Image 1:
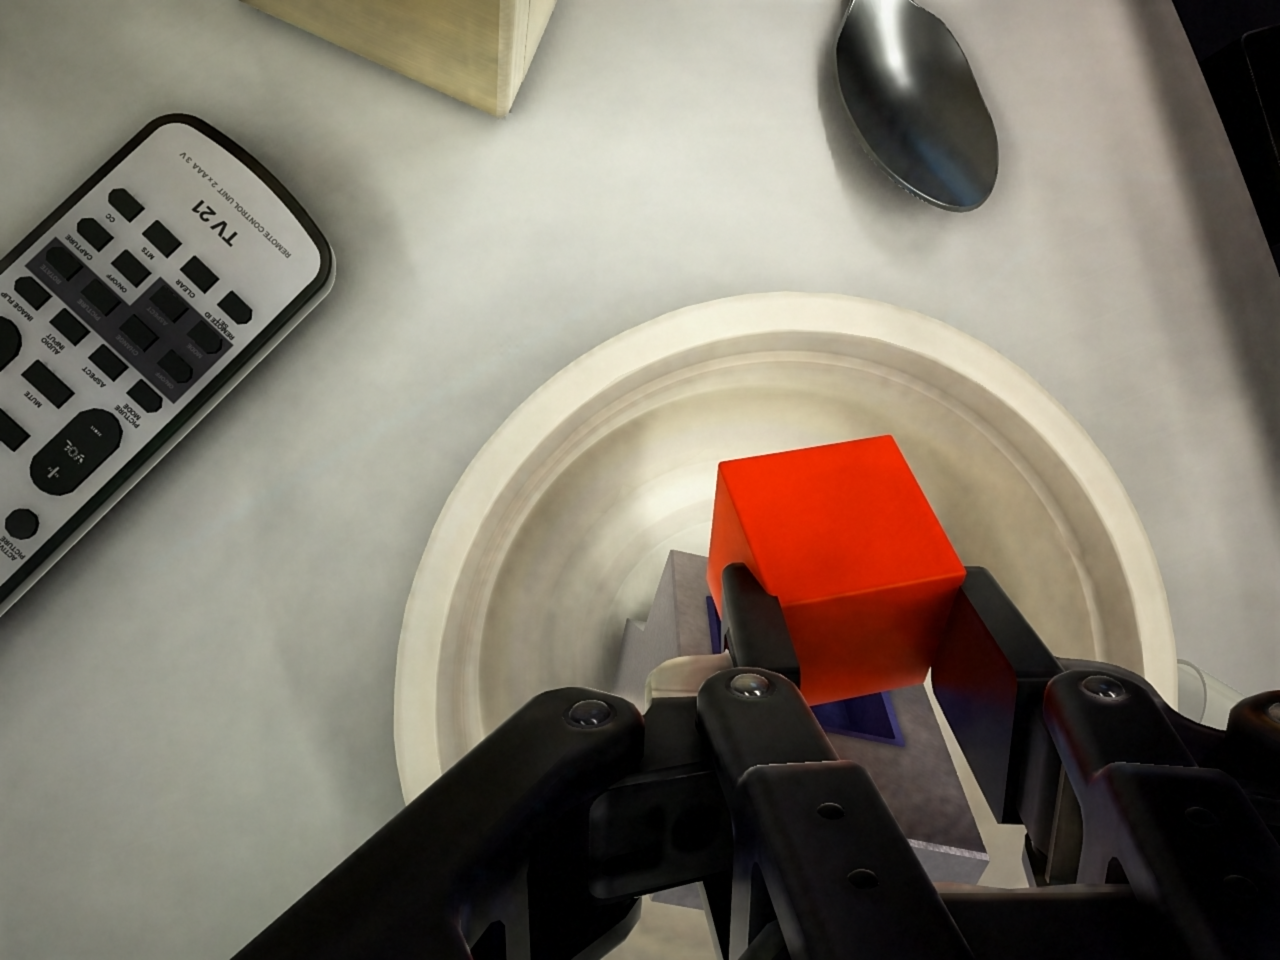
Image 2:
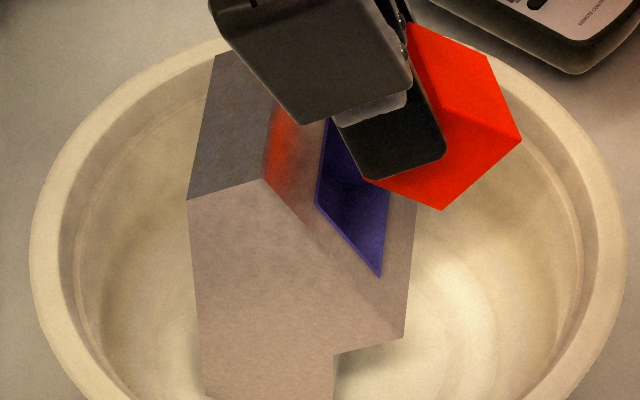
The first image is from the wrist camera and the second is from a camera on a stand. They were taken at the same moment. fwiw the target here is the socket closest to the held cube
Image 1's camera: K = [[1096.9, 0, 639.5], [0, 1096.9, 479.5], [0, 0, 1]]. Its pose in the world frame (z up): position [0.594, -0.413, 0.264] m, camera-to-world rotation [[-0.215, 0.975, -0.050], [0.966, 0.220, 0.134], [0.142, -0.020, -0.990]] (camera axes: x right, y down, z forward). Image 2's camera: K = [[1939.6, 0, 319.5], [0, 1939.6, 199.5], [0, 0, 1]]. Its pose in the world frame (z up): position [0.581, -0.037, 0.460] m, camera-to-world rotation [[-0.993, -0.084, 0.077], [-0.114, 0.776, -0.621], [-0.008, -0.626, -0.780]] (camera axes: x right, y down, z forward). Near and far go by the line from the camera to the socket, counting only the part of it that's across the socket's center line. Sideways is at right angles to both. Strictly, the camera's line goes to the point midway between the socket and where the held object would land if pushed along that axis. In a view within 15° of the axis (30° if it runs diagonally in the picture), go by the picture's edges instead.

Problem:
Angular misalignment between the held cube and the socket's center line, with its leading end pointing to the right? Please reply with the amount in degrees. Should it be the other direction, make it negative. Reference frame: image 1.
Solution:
7

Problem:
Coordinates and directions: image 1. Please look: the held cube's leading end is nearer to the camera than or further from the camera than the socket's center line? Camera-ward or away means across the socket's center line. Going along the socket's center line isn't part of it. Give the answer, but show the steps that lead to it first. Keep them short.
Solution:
Image 1: leading end at [811, 627], socket at [799, 666]
Image 2: leading end at [386, 152], socket at [354, 191]
Let g be the gap along the axis, d the offset away from image 1's camera, and s the offset to the right in image 1
s ≈ -0.7 mm
In image 1 it looks 6.8 mm out along the axis: 0.83 g + 0.55 d = 6.8
In image 2 it looks -7.3 mm across the axis (down is positive): 0.91 d + 0.41 s = -7.3
Solving: g = 13.3 mm, d = -7.7 mm
=> Nearer

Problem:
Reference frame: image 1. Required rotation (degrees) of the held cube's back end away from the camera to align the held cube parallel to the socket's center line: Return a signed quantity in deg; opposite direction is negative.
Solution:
22

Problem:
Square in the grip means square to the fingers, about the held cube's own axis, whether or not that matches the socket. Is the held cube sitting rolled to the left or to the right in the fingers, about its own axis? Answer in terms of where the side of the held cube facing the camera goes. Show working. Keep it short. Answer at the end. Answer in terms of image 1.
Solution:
Across its leading end, its midline runs from [728, 643] to [892, 612]
Square in the fingers, that would run from [725, 627] to [897, 628]
So it's rolled about 13° to the right
=> Right

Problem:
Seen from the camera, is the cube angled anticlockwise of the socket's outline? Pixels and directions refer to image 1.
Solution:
Yes

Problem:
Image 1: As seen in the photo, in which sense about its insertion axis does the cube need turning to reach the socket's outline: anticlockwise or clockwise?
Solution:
clockwise

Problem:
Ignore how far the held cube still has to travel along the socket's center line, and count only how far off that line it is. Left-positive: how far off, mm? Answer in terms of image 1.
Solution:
0.7 mm

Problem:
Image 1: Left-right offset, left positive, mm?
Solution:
0.7 mm

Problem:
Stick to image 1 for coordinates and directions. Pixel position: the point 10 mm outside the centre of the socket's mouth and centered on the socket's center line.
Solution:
[818, 623]

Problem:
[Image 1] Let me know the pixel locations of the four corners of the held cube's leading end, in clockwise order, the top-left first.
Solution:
[705, 576], [861, 549], [926, 683], [754, 717]

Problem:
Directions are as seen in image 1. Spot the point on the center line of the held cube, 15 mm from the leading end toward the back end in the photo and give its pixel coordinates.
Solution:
[822, 571]

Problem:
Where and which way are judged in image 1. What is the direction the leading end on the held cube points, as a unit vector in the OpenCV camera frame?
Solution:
[-0.01, 0.69, 0.72]

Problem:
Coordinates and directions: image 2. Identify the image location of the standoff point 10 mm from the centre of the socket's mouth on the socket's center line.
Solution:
[387, 181]

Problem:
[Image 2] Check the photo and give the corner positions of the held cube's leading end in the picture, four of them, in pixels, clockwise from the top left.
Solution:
[330, 92], [409, 126], [442, 211], [362, 180]

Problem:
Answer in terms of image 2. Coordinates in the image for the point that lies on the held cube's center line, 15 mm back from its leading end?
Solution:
[427, 116]

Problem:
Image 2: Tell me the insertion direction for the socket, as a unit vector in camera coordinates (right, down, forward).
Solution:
[-0.85, 0.25, 0.46]

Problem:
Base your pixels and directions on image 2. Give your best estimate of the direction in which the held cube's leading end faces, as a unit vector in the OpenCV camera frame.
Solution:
[-0.66, 0.59, 0.47]

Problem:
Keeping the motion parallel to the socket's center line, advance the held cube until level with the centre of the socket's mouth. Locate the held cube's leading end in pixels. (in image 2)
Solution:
[342, 165]

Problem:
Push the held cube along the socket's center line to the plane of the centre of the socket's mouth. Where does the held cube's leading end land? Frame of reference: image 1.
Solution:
[786, 687]
